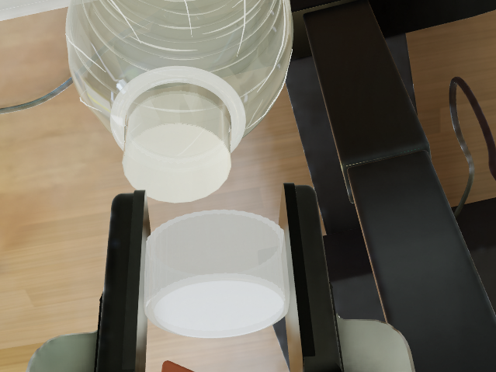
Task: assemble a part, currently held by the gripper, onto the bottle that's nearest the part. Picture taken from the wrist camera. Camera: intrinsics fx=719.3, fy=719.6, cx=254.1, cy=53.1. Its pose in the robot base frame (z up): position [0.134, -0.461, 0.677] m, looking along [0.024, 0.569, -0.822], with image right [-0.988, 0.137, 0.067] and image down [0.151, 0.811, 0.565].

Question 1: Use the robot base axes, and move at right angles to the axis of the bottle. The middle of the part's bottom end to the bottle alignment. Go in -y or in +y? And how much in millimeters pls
6.3 mm -y
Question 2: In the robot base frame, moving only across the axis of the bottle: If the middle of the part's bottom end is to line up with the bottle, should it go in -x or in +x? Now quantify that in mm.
7.3 mm +x
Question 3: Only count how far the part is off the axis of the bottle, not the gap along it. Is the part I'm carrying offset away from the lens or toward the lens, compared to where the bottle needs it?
It's offset away from the lens.
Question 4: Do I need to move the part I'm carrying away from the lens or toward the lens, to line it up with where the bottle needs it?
I need to move it toward the lens.
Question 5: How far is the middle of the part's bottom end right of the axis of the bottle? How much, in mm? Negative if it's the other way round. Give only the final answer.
8.4
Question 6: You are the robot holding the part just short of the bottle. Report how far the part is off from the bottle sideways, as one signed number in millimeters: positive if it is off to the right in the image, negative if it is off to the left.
+8.4 mm
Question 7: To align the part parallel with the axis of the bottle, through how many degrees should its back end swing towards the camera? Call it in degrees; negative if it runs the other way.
12
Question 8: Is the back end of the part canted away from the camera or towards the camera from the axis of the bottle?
away
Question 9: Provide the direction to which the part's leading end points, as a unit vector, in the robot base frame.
[-0.03, -0.21, -0.98]
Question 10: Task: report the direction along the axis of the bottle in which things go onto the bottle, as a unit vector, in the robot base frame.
[0.00, 0.00, -1.00]
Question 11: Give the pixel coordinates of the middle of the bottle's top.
(177, 164)
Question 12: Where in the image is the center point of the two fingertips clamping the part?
(215, 210)
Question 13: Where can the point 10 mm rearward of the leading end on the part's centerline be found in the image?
(218, 293)
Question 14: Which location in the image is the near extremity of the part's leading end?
(218, 208)
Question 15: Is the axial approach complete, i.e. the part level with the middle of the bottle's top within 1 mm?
no
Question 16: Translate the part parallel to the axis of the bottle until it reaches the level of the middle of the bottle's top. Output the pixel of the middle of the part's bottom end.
(214, 180)
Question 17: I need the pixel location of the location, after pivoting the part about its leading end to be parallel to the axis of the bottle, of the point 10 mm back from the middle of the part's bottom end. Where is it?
(217, 287)
